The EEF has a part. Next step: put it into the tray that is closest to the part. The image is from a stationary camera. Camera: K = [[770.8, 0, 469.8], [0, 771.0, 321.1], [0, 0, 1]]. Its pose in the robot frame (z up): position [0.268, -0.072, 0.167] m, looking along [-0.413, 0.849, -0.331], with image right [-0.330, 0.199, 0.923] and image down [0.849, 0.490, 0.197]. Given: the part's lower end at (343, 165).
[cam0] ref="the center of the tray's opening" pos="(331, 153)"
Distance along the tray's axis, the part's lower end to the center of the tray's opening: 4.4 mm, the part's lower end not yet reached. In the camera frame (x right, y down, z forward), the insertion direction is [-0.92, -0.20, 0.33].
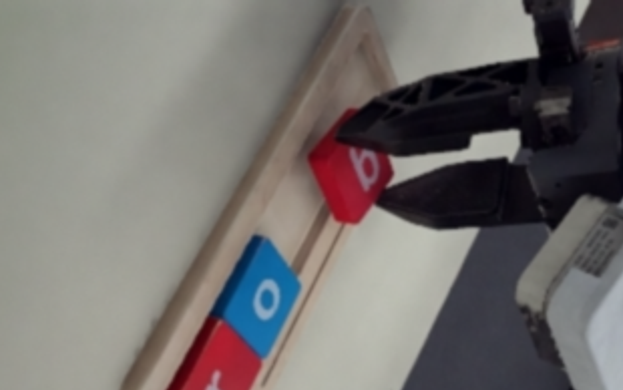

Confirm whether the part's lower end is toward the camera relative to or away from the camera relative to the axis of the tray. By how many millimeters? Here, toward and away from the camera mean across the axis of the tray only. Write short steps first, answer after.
Leading end at (343, 165), tray at (331, 153)
Gap along the axis ≈ 4.4 mm
Pushed straight in, it lands at (333, 164)
Its miss has a component of 2.9 px away from the camera
Scale that way ≈ 1.38 px/mm
Offset = 2.9 / 1.38 = 2.1 mm
So: away, 2.1 mm
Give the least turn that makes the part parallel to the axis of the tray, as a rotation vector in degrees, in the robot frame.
[-6, -2, 0]
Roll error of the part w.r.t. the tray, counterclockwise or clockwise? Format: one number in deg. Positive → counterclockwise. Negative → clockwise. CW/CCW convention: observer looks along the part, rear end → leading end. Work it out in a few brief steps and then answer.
Across its leading end, its midline runs from (328, 130) to (357, 198)
Matched to the tray, that would run from (324, 135) to (360, 192)
So it's rolled about 11° clockwise
So: -11
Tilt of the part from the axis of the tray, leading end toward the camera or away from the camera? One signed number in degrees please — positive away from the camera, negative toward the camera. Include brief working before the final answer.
If it were straight, the part would be seen about 60° from end-on
It's seen about 53° from end-on
Its rear end leans 60 - 53 = 7° toward the camera, so its leading end points away from the camera
So: 7
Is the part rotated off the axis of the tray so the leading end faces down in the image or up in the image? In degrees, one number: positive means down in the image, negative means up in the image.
2
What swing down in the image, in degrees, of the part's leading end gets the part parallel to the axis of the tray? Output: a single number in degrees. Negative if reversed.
-2
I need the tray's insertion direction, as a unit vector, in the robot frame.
[0.00, 0.00, -1.00]
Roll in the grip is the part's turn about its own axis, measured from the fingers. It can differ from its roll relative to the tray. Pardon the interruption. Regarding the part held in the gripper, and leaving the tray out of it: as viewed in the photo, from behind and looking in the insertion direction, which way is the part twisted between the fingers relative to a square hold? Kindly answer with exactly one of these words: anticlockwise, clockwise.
clockwise
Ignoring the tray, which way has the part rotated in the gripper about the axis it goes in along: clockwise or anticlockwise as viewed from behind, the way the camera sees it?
clockwise
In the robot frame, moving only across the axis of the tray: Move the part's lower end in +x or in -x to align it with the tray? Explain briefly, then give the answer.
Move down in the image ≈ -3.7 mm, along [0.80, 0.60, 0.00]
Move away from the camera ≈ -2.1 mm, along [-0.60, 0.80, 0.00]
x: -3.7 × 0.8 + -2.1 × -0.6 = -1.7 mm
So: -x
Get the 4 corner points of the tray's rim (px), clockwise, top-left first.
(367, 27), (392, 92), (293, 285), (254, 232)
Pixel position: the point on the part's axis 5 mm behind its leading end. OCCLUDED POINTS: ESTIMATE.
(353, 166)
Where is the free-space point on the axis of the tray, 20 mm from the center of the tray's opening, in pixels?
(377, 160)
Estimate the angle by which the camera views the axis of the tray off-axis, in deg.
59 degrees
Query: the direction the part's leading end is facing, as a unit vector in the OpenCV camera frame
[-0.88, -0.17, 0.44]
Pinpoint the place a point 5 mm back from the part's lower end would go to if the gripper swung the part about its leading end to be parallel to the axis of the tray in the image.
(354, 167)
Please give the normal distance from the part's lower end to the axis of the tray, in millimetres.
4.2 mm
